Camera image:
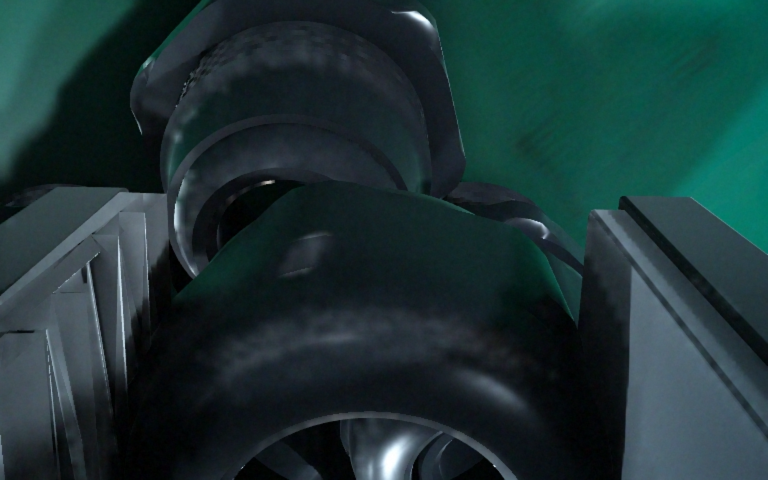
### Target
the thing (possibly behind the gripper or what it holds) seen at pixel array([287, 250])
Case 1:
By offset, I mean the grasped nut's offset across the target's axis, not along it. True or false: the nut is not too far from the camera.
False

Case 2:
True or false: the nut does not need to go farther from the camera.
True

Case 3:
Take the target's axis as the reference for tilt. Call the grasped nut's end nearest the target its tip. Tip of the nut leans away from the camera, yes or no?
Yes

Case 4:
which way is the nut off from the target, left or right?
right
